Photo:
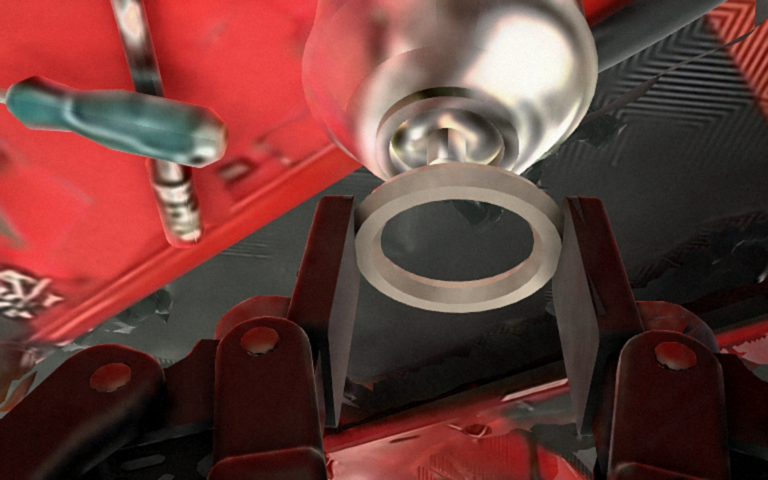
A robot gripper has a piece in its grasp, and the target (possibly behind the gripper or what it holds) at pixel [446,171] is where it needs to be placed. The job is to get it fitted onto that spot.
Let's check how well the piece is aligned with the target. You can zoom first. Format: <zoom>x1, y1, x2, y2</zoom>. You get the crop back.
<zoom>300, 50, 580, 330</zoom>
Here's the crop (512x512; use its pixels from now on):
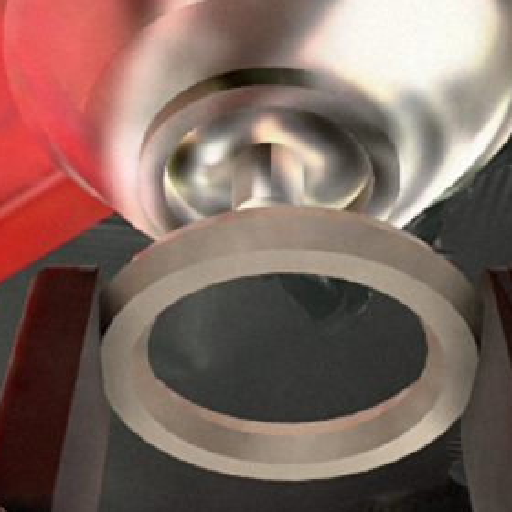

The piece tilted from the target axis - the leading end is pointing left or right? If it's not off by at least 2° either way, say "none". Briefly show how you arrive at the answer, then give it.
Leading end at (286, 335)
10 mm back along its center line: (286, 413)
If it were straight, that would be at (286, 414)
The difference has a component of 0.2 px left
At about 10.13 px/mm, that's 0.2 / 10.13 = 0.0 mm
Its rear end leans asin(0.0 / 10) = 0° that way
Final answer: none

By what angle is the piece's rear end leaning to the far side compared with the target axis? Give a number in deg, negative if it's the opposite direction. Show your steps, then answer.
If it were straight, the piece would be seen about 52° from end-on
It's seen about 51° from end-on
Its rear end leans 52 - 51 = 1° to the near side, so its leading end points to the far side
Final answer: -1
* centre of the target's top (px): (267, 221)
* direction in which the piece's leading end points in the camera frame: [0.06, -0.78, 0.62]
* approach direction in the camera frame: [0.06, -0.79, 0.61]
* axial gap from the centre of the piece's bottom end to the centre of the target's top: 16.4 mm
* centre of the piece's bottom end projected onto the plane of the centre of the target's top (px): (285, 219)
